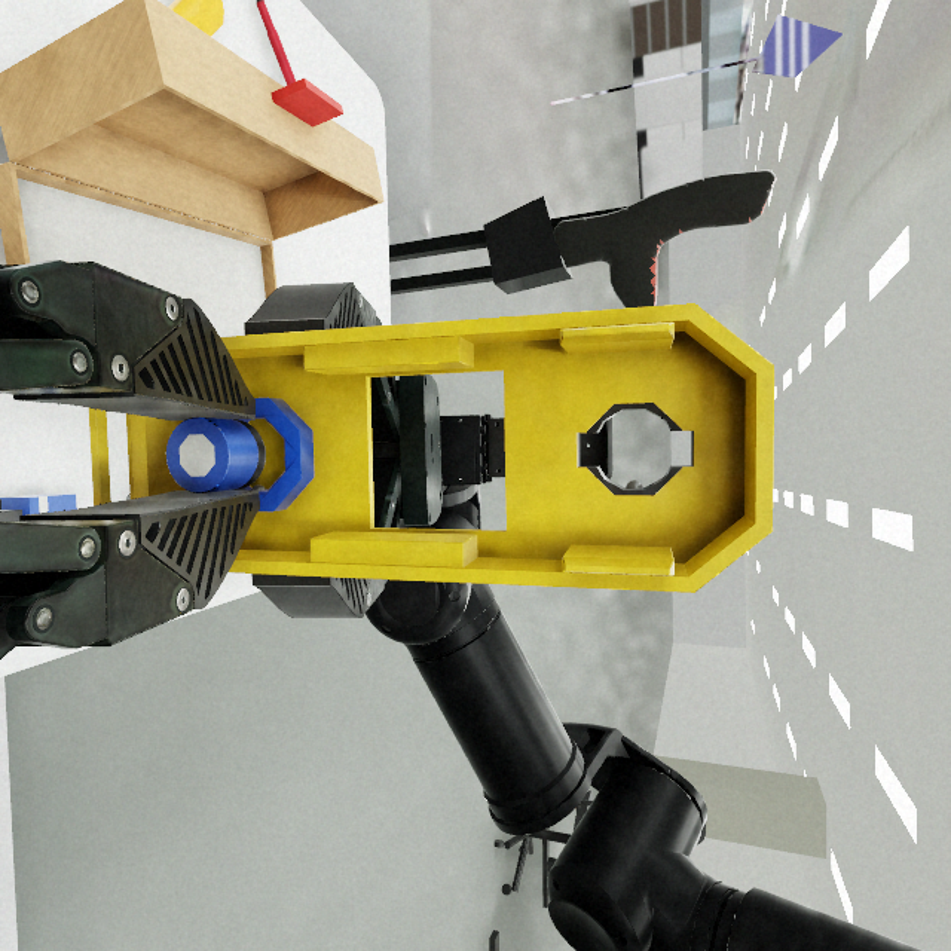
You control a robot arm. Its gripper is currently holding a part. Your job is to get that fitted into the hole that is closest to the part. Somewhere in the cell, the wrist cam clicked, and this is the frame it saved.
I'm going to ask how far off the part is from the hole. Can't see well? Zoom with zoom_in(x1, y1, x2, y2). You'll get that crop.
zoom_in(150, 350, 320, 520)
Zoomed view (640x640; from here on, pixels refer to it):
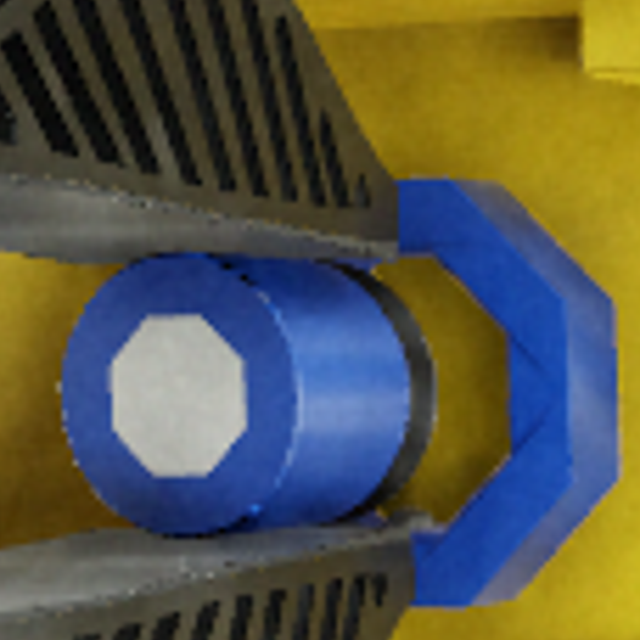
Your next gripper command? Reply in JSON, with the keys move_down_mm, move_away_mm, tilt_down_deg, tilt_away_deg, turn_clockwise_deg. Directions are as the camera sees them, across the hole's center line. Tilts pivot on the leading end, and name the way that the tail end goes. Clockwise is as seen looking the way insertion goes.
{"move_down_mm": 0.4, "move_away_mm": -3.4, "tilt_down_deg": 1, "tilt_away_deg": -1, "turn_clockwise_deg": 0}
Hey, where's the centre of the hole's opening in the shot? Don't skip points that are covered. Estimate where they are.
(378, 393)
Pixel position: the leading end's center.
(339, 391)
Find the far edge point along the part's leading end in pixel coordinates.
(234, 396)
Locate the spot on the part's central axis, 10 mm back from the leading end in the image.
(260, 393)
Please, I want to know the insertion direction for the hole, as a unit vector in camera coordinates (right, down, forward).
[0.26, -0.06, 0.96]
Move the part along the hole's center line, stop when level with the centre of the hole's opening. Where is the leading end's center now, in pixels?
(343, 390)
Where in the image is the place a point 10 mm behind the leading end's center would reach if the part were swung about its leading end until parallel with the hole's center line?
(261, 395)
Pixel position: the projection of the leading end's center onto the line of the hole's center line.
(374, 394)
